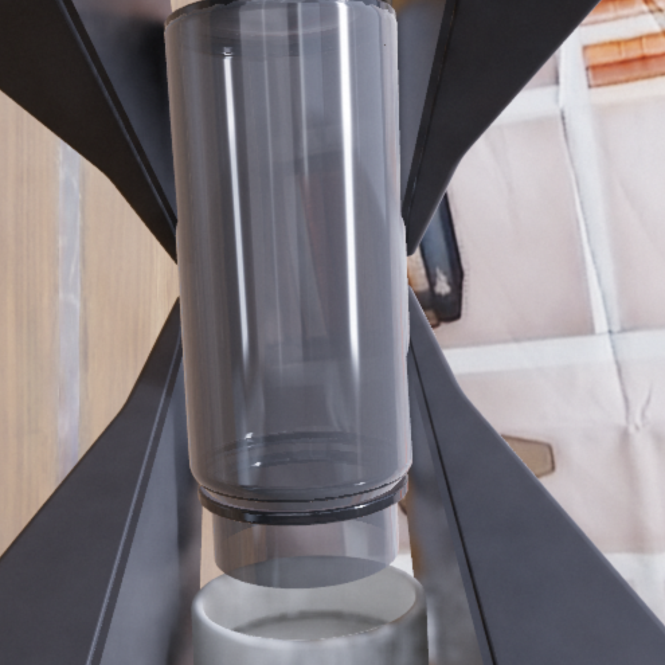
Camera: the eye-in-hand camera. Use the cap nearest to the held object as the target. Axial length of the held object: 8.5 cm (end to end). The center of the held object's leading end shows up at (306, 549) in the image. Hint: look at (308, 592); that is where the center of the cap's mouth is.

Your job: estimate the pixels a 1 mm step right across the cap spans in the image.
6.6
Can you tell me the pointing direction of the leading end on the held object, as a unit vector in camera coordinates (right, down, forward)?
[0.05, 1.00, 0.08]
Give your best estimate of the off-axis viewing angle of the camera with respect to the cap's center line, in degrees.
69 deg
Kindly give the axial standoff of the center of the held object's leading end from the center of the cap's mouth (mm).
4 mm
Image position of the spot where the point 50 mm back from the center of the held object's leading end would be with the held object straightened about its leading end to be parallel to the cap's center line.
(293, 244)
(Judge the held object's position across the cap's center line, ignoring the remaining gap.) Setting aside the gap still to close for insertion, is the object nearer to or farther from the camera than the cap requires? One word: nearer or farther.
farther
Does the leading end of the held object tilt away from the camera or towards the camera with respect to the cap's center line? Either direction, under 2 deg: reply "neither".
away
